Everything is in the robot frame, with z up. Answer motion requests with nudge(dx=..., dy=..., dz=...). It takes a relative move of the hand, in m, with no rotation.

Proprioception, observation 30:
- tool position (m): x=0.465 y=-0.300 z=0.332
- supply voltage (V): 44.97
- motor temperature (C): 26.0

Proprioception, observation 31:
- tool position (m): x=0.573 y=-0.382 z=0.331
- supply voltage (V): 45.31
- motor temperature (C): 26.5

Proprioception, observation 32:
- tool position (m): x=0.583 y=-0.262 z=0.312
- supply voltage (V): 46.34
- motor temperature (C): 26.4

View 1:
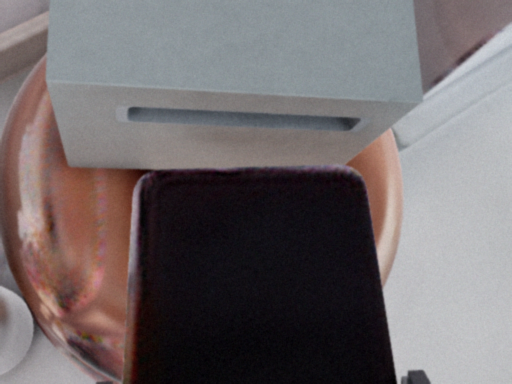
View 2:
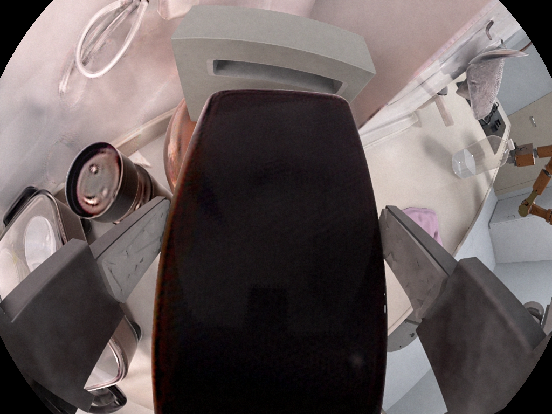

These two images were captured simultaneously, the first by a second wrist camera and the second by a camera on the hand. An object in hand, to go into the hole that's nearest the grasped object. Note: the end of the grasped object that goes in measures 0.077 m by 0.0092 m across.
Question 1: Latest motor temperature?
26.4 C
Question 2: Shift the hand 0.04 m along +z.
nudge(dx=0.000, dy=0.000, dz=0.040)
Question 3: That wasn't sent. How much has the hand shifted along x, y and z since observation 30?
x=0.118 y=0.038 z=-0.020
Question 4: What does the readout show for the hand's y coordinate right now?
-0.262
